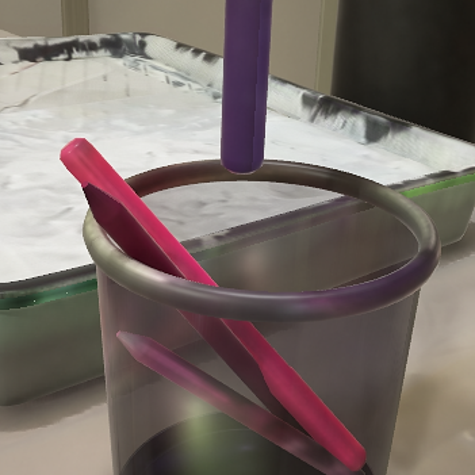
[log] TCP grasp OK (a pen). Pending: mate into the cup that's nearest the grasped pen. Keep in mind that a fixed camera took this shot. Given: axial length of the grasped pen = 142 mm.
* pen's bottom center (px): [241, 170]
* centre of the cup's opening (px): [265, 215]
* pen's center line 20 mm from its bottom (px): [245, 94]
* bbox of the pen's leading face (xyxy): [221, 163, 260, 176]
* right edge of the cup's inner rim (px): [423, 223]
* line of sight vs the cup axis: 67 degrees
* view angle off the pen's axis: 70 degrees
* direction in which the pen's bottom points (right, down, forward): [-0.08, 0.91, 0.41]
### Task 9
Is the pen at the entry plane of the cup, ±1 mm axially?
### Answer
no
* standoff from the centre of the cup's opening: 11 mm
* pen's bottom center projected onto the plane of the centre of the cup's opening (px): [239, 208]
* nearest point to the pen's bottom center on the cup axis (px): [267, 176]
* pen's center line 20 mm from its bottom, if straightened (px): [244, 94]
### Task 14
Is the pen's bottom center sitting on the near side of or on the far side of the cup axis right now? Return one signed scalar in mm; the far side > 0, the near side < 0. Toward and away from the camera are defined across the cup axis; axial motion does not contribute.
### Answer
+4
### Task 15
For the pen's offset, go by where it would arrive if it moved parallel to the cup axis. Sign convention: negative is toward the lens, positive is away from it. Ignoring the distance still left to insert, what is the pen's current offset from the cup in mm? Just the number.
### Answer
4
